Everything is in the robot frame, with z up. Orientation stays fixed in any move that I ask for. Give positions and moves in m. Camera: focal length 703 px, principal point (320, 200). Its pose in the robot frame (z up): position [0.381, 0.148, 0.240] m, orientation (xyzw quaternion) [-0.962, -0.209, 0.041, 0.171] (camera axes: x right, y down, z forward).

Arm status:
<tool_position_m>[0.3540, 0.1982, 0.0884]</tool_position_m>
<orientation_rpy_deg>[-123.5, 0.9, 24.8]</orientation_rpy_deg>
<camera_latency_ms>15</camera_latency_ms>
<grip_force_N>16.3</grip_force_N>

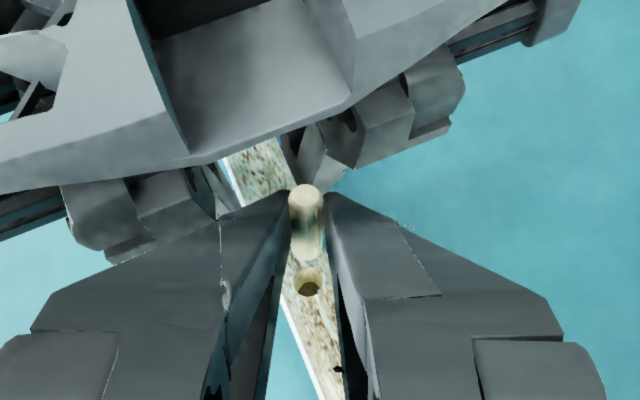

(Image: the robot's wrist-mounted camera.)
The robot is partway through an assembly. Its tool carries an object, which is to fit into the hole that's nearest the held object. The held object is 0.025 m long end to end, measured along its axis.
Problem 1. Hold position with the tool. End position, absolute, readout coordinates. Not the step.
[0.3540, 0.1982, 0.0884]

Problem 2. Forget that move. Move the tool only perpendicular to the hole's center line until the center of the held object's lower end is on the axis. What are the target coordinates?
[0.3559, 0.1943, 0.0884]
